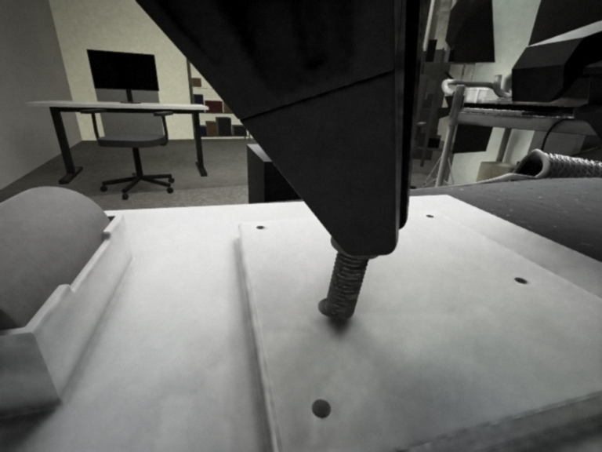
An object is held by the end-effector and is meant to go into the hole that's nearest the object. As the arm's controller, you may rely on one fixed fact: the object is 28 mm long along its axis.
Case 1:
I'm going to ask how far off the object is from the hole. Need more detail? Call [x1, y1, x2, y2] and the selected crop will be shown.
[280, 240, 400, 360]
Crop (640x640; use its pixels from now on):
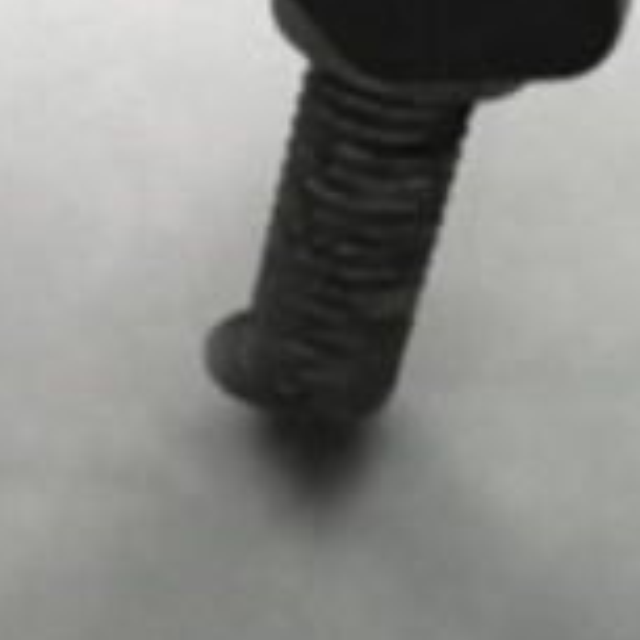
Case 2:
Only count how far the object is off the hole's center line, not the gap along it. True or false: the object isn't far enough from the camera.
True
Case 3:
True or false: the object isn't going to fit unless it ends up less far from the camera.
False
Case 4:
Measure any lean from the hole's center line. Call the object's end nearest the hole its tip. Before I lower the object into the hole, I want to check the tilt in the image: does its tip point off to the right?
No
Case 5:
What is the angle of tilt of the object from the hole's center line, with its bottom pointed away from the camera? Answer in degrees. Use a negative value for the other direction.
0.8
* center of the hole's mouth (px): [285, 356]
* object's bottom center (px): [315, 372]
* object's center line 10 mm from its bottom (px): [355, 215]
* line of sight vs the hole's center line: 52.5°
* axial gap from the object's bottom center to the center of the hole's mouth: 0.002 m
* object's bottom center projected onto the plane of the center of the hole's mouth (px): [312, 403]
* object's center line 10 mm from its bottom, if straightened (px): [333, 209]
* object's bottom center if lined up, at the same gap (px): [288, 327]
